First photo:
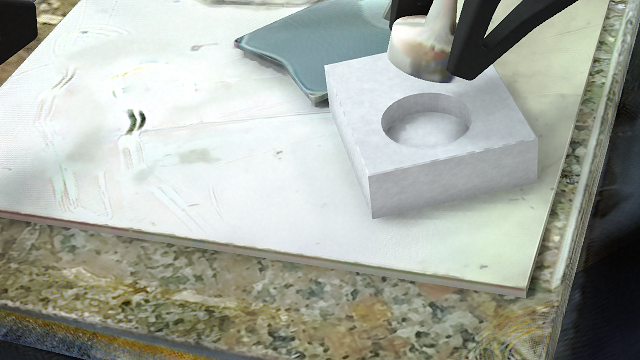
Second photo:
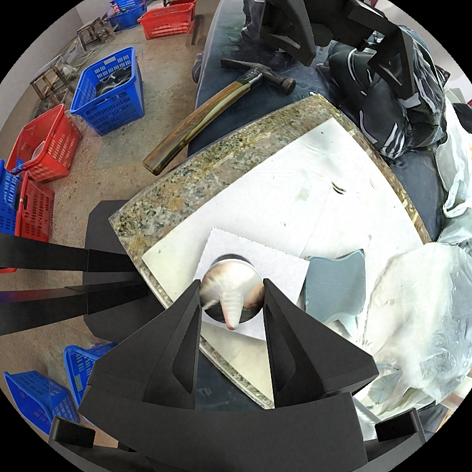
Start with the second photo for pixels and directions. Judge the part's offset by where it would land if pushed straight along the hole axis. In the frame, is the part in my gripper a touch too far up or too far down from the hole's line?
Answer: down
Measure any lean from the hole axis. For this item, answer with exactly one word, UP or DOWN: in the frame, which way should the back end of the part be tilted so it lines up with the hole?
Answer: UP
